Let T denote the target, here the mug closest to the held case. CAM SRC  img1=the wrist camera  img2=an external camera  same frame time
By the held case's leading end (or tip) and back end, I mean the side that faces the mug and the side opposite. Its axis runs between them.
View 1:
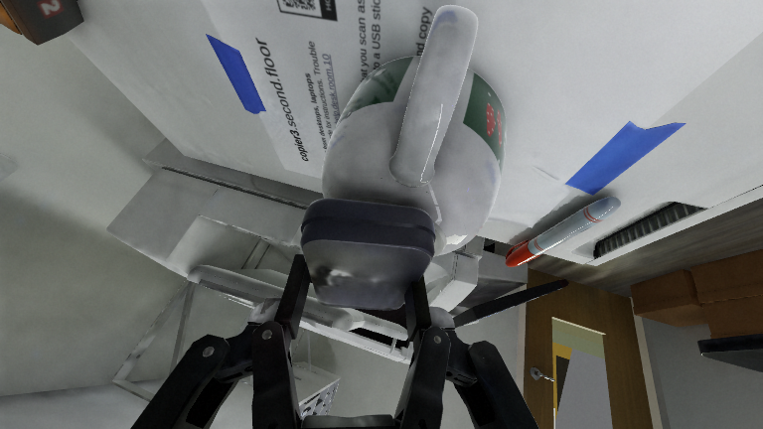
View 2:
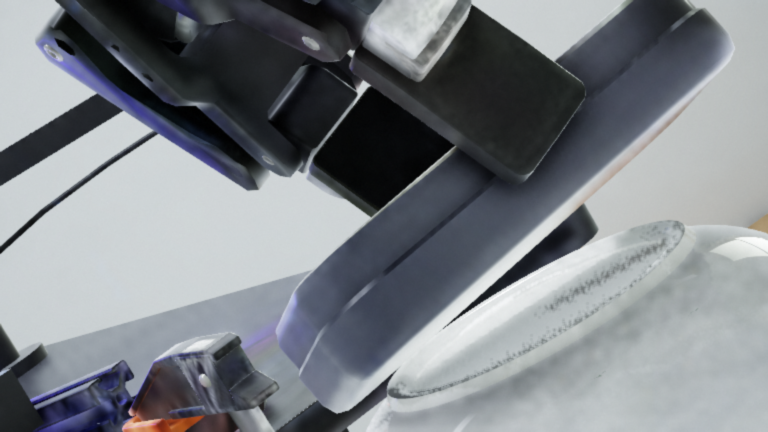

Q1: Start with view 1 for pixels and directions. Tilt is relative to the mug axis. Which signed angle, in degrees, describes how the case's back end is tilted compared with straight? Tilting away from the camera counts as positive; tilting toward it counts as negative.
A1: -8.8°
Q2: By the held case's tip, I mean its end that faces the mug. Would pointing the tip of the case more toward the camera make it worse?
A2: No
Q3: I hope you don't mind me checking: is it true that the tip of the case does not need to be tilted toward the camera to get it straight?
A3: No
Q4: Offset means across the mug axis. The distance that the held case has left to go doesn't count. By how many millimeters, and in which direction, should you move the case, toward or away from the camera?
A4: 4.3 mm toward the camera
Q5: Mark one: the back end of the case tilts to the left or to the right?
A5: right
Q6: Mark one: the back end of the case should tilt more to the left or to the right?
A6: left
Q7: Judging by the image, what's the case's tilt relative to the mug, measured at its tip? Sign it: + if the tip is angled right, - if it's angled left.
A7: -15.3°
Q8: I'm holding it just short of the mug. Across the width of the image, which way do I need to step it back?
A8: To the right.
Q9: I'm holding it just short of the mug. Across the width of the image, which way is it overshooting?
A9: To the left.
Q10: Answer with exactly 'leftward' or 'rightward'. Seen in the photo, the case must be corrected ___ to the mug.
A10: rightward
